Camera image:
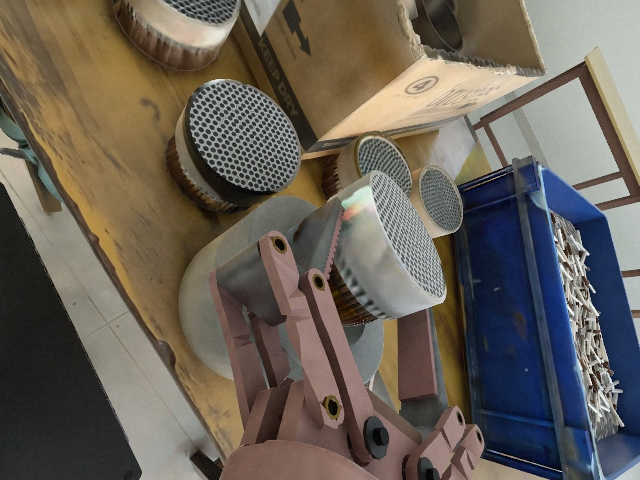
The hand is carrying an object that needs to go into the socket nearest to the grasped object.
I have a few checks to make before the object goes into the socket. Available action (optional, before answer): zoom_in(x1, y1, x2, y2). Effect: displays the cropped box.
zoom_in(250, 140, 520, 410)
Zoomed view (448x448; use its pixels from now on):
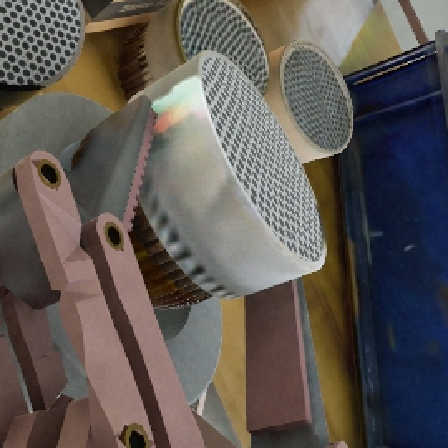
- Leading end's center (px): (136, 216)
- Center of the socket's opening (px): (130, 234)
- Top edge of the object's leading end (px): (95, 131)
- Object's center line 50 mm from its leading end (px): (249, 161)
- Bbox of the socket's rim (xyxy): [51, 140, 192, 342]
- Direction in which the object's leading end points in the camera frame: [-0.76, 0.43, 0.50]
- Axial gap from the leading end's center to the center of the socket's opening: 2.5 mm
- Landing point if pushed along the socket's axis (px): (131, 218)
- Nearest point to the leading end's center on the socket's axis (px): (134, 231)
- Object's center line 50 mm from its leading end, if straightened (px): (247, 158)

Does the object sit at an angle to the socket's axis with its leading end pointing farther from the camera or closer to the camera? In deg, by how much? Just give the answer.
0°

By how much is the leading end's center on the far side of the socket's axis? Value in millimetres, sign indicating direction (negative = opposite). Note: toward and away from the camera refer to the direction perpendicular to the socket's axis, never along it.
+6.6

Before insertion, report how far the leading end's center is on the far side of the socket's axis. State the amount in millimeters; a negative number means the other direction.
+6.6
